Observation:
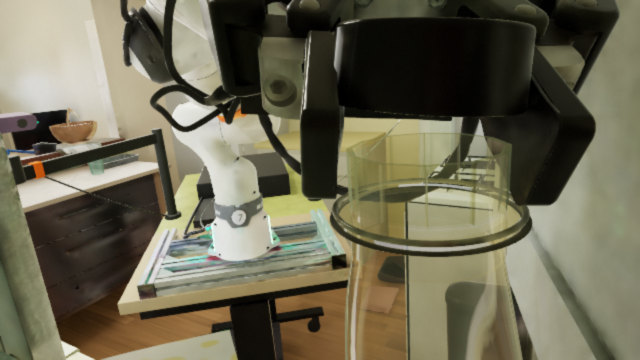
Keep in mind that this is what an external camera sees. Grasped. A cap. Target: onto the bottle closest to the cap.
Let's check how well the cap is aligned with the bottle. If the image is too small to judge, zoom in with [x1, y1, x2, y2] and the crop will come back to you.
[290, 0, 640, 350]
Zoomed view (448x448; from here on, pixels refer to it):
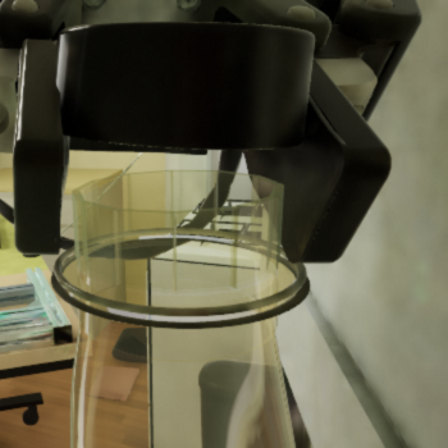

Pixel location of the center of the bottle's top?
[172, 187]

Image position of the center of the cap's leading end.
[169, 133]

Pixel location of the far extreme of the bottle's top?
[171, 169]

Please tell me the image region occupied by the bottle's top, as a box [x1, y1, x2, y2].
[71, 169, 283, 212]

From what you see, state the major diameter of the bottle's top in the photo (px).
212

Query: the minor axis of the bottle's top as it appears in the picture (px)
43

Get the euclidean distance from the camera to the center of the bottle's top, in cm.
9.2 cm

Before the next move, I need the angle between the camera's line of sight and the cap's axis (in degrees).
84

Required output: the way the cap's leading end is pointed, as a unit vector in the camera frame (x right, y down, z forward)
[-0.02, 0.96, 0.29]

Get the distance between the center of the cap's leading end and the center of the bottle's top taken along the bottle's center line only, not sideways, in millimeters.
8.9

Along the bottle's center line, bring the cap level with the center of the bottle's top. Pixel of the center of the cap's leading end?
[170, 185]

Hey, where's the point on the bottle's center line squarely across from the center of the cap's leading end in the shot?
[171, 135]

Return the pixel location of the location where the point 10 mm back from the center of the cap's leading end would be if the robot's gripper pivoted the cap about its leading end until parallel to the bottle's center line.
[169, 72]

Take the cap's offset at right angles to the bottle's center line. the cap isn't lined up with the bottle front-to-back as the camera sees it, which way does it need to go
forward, toward the camera

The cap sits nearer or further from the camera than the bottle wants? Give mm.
Further, 1.9 mm.

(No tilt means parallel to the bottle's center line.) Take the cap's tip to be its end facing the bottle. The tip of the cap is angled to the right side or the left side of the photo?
It is angled to the left side.

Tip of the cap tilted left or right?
Left

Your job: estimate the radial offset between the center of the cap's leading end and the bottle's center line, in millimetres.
1.9
